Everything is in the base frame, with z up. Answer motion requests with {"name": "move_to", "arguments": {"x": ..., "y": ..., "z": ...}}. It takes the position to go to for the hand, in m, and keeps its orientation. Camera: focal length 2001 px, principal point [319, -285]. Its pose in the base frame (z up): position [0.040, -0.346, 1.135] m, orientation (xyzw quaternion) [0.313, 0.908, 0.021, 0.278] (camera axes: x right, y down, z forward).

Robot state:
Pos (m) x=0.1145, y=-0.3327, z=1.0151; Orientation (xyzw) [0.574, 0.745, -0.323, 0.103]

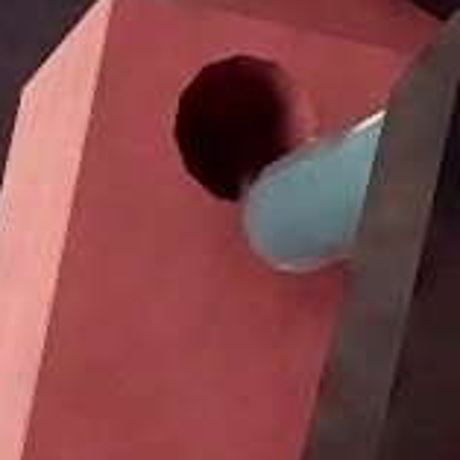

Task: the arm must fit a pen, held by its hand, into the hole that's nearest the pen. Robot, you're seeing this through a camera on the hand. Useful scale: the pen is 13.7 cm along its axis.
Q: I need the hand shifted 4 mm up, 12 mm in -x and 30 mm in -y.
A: {"name": "move_to", "arguments": {"x": 0.1025, "y": -0.3627, "z": 1.0191}}
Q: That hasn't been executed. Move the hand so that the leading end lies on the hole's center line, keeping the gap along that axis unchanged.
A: {"name": "move_to", "arguments": {"x": 0.1126, "y": -0.3423, "z": 1.0120}}
